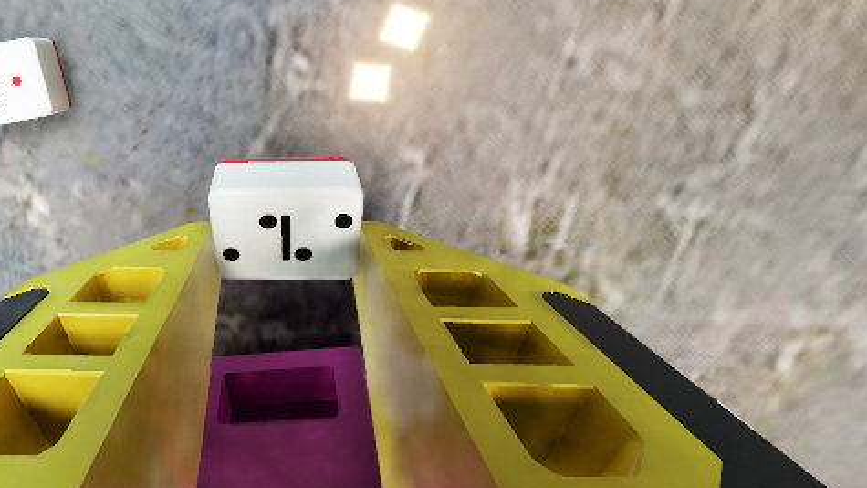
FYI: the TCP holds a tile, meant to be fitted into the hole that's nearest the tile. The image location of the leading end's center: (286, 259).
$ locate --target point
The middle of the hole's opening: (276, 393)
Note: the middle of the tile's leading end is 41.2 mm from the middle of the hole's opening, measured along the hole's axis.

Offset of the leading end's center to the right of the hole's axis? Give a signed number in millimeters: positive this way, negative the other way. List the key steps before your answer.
Leading end at (286, 259), hole at (276, 393)
Gap along the axis ≈ 41.2 mm
Pushed straight in, it lands at (308, 391)
Its miss has a component of 31.4 px right
Scale that way ≈ 3.96 px/mm
Offset = 31.4 / 3.96 = 7.9 mm
Answer: 7.9

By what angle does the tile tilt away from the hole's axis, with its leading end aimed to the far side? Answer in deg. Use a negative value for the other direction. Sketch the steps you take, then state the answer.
If it were straight, the tile would be seen about 52° from end-on
It's seen about 49° from end-on
Its back end leans 52 - 49 = 3° to the near side, so its leading end points to the far side
Answer: 3

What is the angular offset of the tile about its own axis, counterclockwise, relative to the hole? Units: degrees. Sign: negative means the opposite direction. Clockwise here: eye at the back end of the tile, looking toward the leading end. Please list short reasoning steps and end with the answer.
Across its leading end, its midline runs from (220, 259) to (353, 259)
Matched to the hole, that would run from (220, 259) to (353, 259)
So it's rolled about 0°
Answer: 0

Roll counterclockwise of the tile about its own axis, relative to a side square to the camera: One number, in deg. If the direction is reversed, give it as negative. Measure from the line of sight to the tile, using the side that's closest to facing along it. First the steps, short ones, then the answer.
Across its leading end, its midline runs from (220, 259) to (353, 259)
Square to the camera, that would run from (220, 259) to (353, 259)
So it's rolled about 0°
Answer: 0

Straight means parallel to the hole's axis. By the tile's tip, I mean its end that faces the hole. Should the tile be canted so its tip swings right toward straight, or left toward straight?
Right
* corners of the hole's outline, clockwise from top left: (222, 373), (332, 365), (339, 417), (215, 424)
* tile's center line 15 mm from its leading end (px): (285, 201)
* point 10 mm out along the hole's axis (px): (271, 365)
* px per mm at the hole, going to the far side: 3.6
